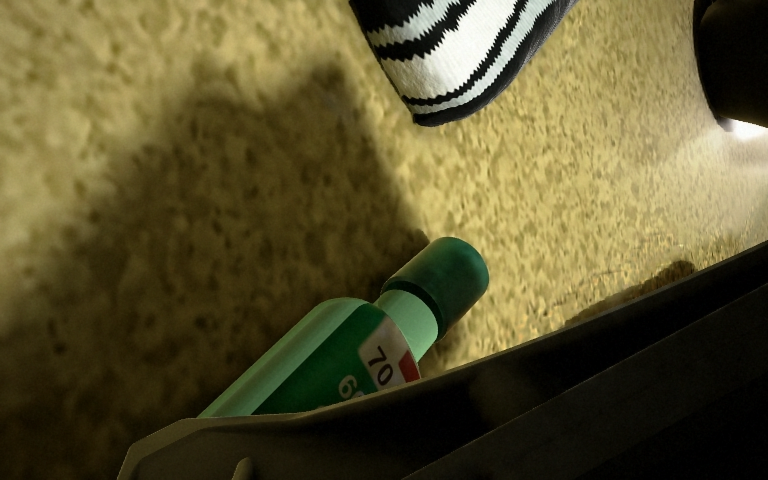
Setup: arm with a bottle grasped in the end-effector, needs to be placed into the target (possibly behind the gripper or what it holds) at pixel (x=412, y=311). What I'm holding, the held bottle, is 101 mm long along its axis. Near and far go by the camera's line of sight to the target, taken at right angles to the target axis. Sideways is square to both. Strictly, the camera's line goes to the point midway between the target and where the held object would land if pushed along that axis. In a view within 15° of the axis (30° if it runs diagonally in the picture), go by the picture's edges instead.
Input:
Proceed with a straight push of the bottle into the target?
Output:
Not yet. Tilt the bottle's rear end 3° toward the top of the picture, pivoting on its leading end. Shift the bottle 1.9 mm to the far side. Then push it straight in.
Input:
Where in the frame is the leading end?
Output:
(407, 319)
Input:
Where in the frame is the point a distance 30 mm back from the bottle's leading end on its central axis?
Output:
(344, 389)
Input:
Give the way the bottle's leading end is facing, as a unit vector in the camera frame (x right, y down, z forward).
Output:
[0.53, -0.49, 0.69]
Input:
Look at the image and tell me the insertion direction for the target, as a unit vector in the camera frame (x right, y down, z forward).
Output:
[0.58, -0.46, 0.67]
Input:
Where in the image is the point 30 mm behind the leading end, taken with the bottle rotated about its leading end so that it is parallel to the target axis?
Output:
(338, 385)
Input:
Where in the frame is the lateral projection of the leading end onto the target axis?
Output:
(402, 320)
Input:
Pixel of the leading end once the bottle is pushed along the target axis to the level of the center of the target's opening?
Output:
(416, 309)
